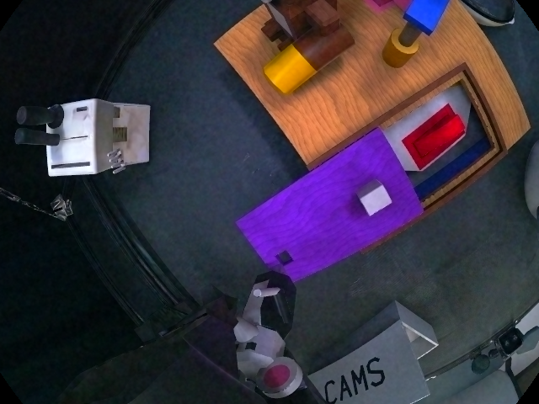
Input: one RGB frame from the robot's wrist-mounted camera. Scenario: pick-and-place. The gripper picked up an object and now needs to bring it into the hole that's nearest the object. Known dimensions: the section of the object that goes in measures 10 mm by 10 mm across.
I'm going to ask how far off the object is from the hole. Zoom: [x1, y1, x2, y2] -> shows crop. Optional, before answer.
[230, 200, 330, 300]
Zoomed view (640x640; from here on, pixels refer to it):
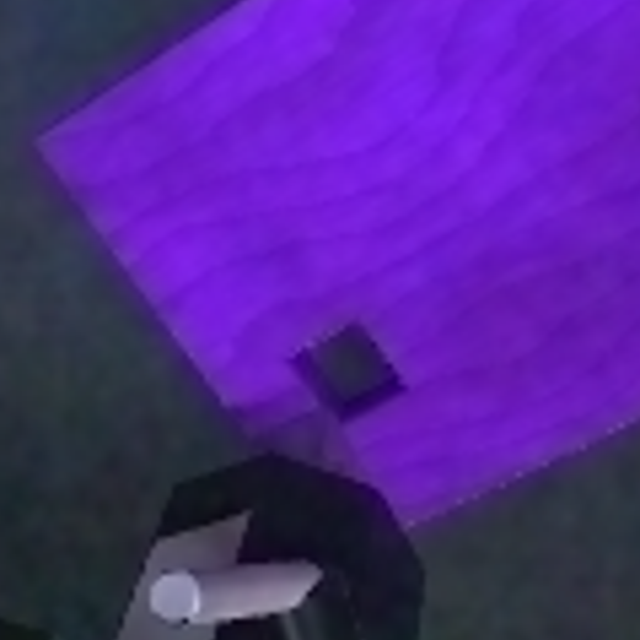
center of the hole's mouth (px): (346, 374)
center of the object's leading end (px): (315, 439)
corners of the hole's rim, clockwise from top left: (286, 358), (357, 321), (406, 390), (335, 425)
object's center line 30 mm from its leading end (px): (274, 604)
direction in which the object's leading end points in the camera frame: [0.17, -0.26, 0.95]
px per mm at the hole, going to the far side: 6.4
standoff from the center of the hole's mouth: 25.8 mm
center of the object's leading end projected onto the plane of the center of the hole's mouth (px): (362, 334)

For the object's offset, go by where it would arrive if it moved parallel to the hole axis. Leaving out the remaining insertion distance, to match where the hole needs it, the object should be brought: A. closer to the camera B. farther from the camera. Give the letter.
B

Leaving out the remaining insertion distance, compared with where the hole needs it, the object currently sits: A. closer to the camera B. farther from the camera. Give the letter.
A

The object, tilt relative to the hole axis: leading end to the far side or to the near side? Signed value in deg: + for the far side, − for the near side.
2

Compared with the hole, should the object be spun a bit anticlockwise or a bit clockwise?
anticlockwise

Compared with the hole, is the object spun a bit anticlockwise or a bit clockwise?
clockwise

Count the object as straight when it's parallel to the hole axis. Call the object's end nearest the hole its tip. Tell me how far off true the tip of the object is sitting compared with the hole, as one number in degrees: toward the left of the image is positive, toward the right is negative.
6°
